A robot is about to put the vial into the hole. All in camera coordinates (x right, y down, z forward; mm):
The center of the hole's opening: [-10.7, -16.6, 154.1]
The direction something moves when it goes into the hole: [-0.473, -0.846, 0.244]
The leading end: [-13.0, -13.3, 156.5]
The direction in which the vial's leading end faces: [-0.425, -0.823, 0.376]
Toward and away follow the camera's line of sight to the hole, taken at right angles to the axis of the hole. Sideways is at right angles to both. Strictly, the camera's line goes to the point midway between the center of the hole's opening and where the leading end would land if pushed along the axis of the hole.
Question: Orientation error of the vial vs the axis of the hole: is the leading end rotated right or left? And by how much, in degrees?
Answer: 2° right
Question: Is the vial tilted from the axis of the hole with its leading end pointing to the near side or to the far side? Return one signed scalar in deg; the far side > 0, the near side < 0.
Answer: +8
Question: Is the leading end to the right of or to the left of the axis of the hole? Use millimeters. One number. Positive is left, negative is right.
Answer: +4
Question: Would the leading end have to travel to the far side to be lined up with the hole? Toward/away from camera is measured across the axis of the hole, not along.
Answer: no
